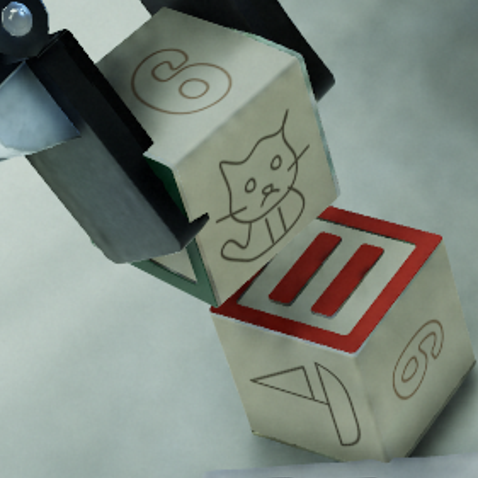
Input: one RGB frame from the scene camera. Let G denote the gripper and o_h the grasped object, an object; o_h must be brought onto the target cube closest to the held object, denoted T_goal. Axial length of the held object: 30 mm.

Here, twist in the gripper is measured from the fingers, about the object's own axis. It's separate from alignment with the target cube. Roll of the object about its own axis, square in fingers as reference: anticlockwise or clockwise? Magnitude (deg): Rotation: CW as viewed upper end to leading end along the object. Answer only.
7 degrees clockwise
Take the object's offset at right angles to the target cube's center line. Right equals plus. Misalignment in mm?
-14 mm
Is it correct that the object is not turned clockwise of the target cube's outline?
No
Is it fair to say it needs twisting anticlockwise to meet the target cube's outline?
Yes
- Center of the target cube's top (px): (325, 272)
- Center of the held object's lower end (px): (216, 220)
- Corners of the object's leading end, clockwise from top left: (91, 245), (214, 137), (342, 195), (218, 309)
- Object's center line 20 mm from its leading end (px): (186, 128)
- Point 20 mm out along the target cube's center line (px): (297, 184)
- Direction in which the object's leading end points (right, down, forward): [0.18, 0.70, 0.69]
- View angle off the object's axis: 50 degrees
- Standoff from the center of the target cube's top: 16 mm
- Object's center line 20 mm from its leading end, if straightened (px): (184, 129)
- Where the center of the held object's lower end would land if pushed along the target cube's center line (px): (240, 289)
